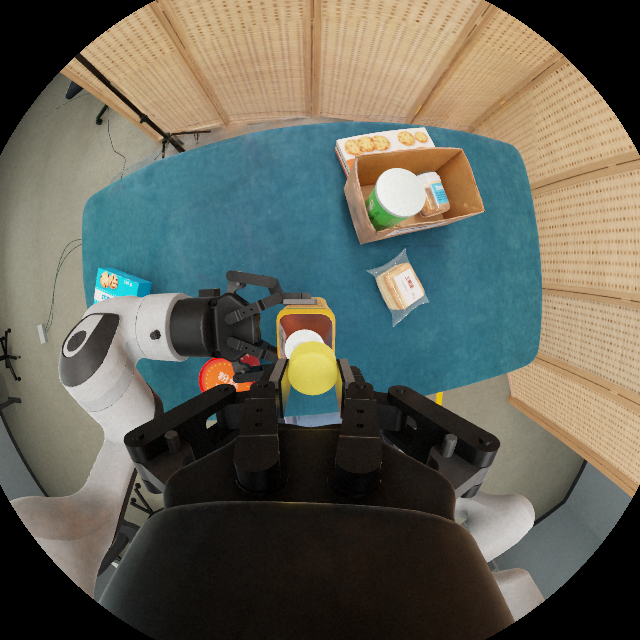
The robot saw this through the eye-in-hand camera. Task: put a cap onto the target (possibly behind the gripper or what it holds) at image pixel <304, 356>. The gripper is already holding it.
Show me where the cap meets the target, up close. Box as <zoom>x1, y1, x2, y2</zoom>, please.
<zoom>260, 310, 360, 410</zoom>
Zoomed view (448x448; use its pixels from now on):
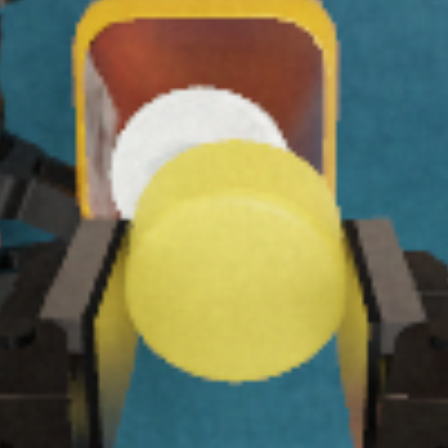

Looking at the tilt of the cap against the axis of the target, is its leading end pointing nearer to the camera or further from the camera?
Nearer
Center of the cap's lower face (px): (236, 234)
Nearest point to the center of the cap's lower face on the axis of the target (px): (194, 248)
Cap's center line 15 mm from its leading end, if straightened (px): (236, 270)
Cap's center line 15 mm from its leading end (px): (236, 286)
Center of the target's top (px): (198, 206)

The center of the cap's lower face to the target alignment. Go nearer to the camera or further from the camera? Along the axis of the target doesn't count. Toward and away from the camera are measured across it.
Further
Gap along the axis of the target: 20.5 mm
